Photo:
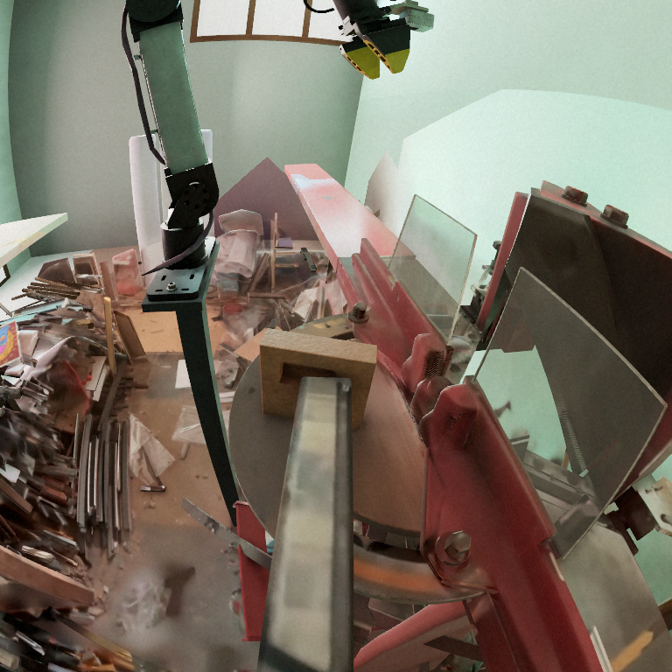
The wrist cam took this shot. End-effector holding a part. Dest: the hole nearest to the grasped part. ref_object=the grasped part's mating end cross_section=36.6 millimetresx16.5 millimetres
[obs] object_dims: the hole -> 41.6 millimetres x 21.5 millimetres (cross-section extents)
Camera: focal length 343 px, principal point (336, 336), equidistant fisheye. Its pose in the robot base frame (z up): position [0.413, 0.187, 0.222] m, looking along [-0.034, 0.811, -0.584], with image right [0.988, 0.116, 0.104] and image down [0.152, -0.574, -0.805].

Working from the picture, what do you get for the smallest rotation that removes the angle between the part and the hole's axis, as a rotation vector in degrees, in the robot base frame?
[5, 0, -9]
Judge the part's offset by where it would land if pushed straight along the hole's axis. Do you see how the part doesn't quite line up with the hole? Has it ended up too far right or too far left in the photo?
It's ended up too far right.
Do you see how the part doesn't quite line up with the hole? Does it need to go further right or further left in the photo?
It needs to go further left.
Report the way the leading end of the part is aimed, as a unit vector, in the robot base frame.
[-0.15, 0.99, -0.08]
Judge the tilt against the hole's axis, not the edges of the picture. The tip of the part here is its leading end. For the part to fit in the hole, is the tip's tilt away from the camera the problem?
Yes
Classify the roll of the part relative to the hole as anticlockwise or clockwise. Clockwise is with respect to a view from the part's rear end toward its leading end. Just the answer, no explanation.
anticlockwise
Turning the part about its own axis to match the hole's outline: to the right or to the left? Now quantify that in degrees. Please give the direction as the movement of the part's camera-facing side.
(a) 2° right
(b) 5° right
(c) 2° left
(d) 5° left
a
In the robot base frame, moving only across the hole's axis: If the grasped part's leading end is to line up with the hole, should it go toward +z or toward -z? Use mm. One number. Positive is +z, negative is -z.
0.8
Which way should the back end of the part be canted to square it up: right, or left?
It should be canted left.
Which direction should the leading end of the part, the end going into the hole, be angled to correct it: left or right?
right
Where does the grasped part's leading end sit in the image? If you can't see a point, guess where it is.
(325, 386)
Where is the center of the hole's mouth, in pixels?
(306, 377)
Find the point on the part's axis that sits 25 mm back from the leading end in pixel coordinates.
(326, 410)
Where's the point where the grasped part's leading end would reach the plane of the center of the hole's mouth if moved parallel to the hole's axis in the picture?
(326, 381)
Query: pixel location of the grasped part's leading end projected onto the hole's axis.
(305, 382)
